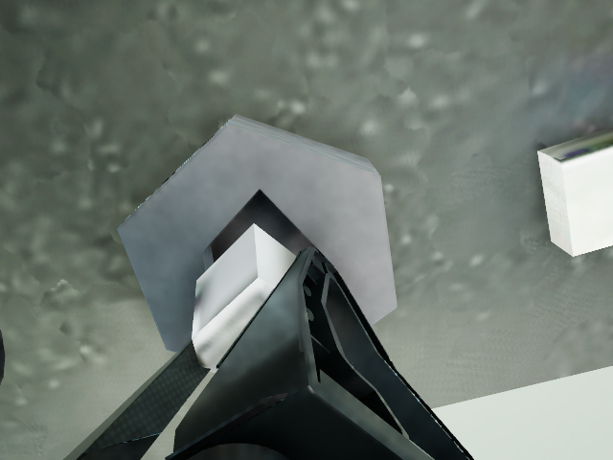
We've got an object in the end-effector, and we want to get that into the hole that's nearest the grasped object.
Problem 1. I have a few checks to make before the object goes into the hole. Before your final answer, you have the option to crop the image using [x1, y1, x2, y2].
[70, 80, 400, 410]
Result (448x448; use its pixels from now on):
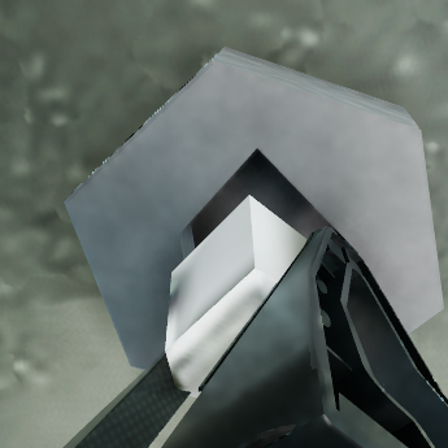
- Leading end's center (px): (259,285)
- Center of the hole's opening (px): (264,259)
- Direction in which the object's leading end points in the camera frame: [-0.15, -0.62, 0.77]
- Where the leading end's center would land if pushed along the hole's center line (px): (262,258)
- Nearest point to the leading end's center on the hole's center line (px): (261,286)

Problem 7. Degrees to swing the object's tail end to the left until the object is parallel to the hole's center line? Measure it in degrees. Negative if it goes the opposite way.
8

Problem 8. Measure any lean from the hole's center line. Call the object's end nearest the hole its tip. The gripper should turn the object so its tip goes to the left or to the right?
So the tip goes to the right.

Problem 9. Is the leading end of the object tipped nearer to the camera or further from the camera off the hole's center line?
Nearer

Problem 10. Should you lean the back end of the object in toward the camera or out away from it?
toward
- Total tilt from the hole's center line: 17°
